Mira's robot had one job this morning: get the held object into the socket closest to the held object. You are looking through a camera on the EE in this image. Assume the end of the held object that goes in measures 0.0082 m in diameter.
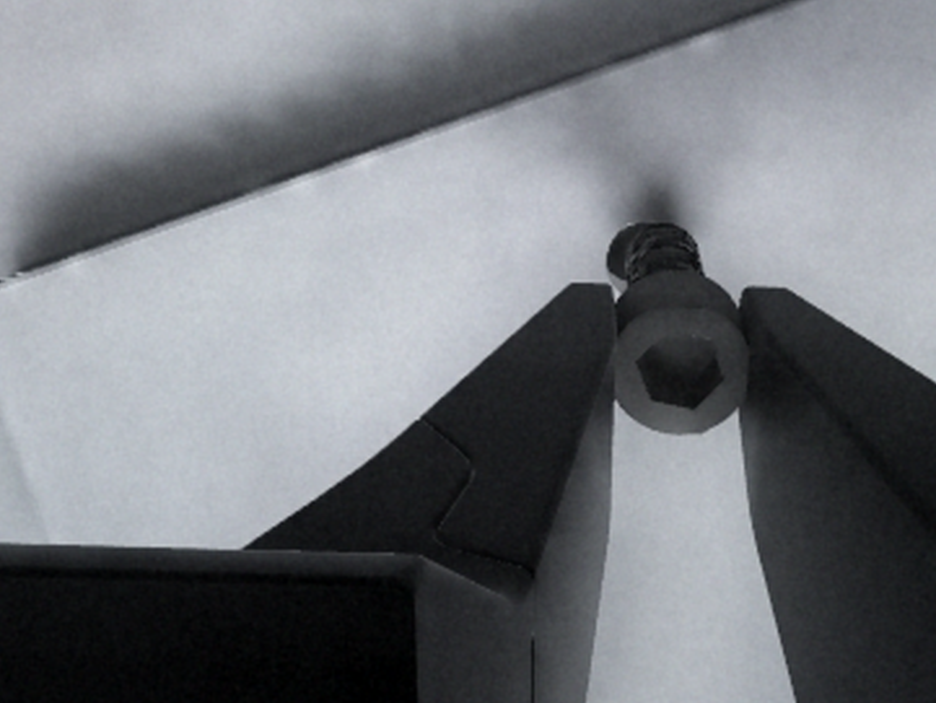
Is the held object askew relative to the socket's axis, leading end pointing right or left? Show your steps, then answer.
Leading end at (661, 256)
20 mm back along its center line: (674, 331)
If it were straight, that would be at (687, 284)
The difference has a component of 12.4 px left
At about 10.6 px/mm, that's 12.4 / 10.6 = 1.2 mm
Its back end leans asin(1.2 / 20) = 3° that way, so its leading end points right
Answer: right
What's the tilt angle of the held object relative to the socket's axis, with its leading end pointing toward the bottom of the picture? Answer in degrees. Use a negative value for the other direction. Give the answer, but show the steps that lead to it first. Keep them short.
Leading end at (661, 256)
20 mm back along its center line: (674, 331)
If it were straight, that would be at (687, 284)
The difference has a component of 47.9 px toward the bottom of the picture
At about 10.63 px/mm, that's 47.9 / 10.63 = 4.5 mm
Its back end leans asin(4.5 / 20) = 13° that way, so its leading end points toward the top of the picture
Answer: -13
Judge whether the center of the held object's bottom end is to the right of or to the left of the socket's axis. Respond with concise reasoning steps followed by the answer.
Leading end at (661, 256), socket at (645, 261)
Gap along the axis ≈ 4.6 mm
Pushed straight in, it lands at (656, 251)
Its miss has a component of 10.9 px right
Scale that way ≈ 8.65 px/mm
Offset = 10.9 / 8.65 = 1.3 mm
Answer: right
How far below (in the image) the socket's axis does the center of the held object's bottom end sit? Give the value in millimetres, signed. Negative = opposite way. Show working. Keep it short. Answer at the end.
Leading end at (661, 256), socket at (645, 261)
Gap along the axis ≈ 4.6 mm
Pushed straight in, it lands at (656, 251)
Its miss has a component of 9.9 px toward the top of the picture
Scale that way ≈ 8.68 px/mm
Offset = 9.9 / 8.68 = 1.1 mm
Answer: -1.1
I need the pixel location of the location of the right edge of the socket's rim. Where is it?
(684, 260)
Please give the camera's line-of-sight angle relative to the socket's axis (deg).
10
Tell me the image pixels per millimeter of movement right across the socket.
8.7
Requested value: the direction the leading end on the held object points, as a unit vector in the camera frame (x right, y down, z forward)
[0.03, -0.23, 0.97]
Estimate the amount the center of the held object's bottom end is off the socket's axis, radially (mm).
1.7
